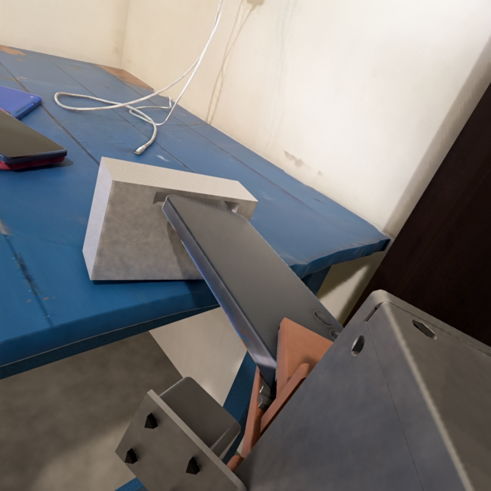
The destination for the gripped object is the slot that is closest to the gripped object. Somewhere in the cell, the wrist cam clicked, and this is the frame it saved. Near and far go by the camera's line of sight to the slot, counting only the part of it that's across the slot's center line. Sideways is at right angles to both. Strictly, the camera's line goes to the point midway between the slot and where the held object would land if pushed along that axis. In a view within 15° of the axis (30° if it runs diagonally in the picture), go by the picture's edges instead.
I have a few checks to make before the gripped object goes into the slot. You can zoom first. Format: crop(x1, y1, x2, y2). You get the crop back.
crop(100, 160, 300, 360)
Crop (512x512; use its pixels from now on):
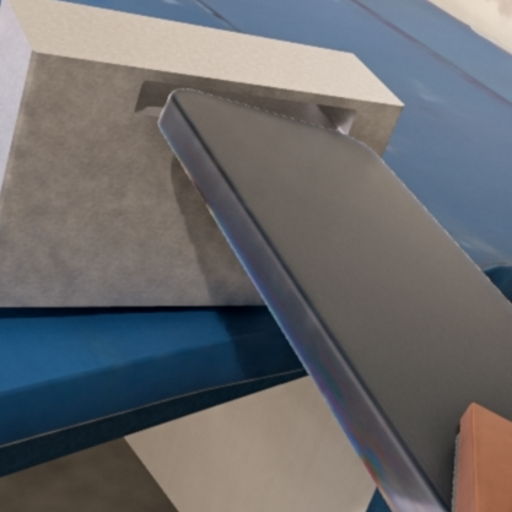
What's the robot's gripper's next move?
Roll the gripped object 8 degrees anticlockwise, as seen from its back end. Then slide it straight in.
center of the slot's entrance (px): [252, 111]
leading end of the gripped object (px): [263, 125]
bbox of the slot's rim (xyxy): [133, 79, 357, 138]
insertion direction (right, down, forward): [-0.46, -0.56, 0.69]
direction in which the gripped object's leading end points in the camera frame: [-0.46, -0.56, 0.69]
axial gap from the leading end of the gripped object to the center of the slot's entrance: 9 mm
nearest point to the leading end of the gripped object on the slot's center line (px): [263, 125]
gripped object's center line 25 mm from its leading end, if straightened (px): [296, 168]
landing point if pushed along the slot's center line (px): [252, 110]
